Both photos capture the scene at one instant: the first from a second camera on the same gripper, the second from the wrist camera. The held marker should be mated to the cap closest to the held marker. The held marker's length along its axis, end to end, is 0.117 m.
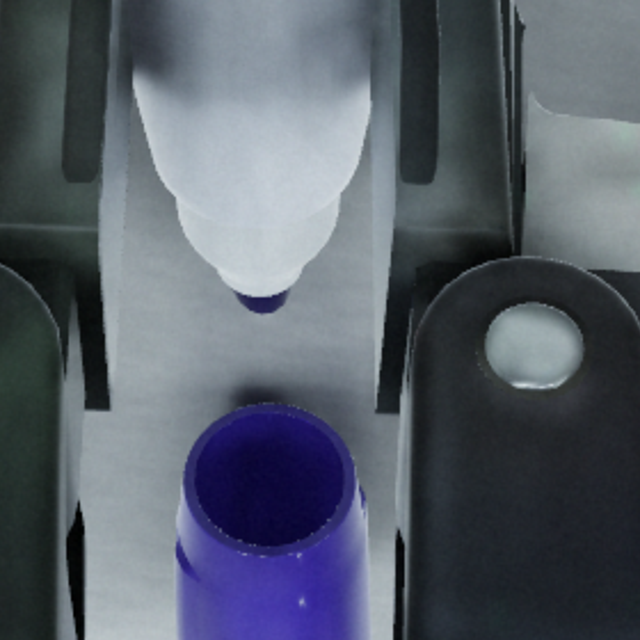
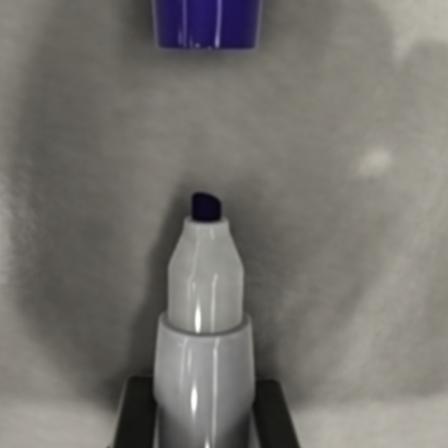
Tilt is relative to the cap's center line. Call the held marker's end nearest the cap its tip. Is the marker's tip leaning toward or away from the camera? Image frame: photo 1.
It's leaning away from the camera.
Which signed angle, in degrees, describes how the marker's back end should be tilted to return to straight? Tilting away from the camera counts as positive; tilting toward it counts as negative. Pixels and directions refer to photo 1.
+4°
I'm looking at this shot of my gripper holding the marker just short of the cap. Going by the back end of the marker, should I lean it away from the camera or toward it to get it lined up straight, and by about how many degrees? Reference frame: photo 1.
Away from the camera, 4°
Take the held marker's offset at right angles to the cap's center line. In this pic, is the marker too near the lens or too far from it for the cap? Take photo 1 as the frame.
Too far
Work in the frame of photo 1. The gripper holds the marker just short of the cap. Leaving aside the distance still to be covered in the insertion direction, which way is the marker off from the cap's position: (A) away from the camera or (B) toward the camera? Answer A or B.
A
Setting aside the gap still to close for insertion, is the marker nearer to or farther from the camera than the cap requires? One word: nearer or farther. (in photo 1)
farther
